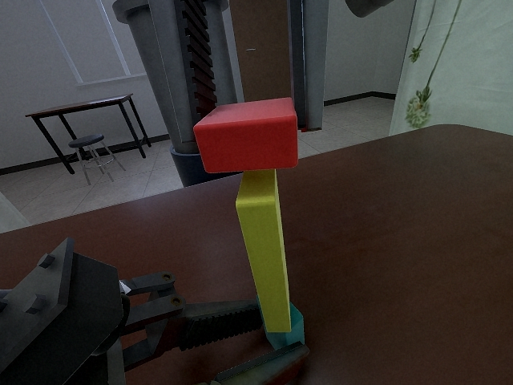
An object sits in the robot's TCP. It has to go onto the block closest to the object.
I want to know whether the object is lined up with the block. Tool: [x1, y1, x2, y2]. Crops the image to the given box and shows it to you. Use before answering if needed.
[170, 100, 340, 270]
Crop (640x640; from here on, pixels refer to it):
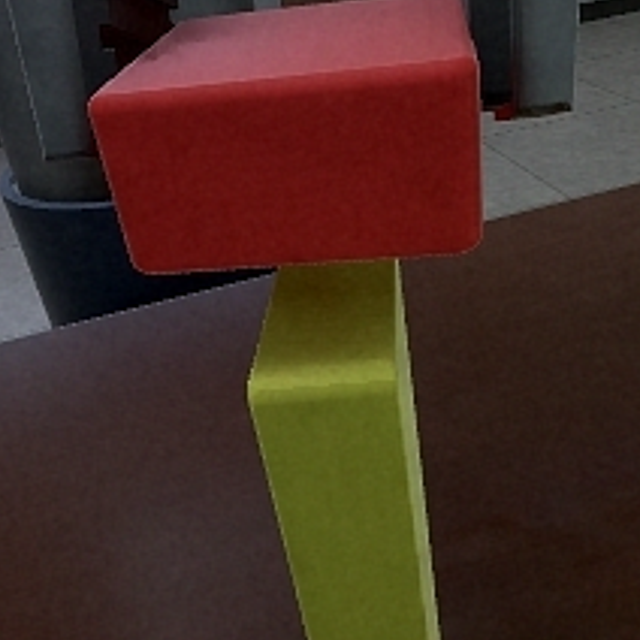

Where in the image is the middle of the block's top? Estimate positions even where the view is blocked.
(330, 299)

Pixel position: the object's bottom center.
(320, 198)

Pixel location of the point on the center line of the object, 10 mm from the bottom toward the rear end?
(305, 95)

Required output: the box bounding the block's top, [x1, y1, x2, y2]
[241, 232, 398, 386]

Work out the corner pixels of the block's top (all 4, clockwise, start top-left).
(280, 243), (397, 232), (398, 375), (241, 386)

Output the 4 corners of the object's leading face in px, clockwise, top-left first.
(207, 157), (468, 134), (485, 258), (127, 281)

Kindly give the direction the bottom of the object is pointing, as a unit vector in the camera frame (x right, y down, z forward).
[0.13, 0.83, 0.54]

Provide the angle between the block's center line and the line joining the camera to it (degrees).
61.1

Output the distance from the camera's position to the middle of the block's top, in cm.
8.0 cm

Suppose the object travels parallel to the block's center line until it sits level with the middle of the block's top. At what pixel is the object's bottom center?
(332, 282)

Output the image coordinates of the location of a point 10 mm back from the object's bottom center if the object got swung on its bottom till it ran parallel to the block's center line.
(304, 95)

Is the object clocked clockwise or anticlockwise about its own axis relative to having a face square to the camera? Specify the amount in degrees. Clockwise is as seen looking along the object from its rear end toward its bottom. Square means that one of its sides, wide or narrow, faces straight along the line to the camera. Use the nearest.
9.4° clockwise

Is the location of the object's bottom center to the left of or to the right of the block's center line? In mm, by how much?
0.5 mm right

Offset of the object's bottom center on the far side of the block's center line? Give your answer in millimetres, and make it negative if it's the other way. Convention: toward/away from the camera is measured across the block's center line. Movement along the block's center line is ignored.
3.3
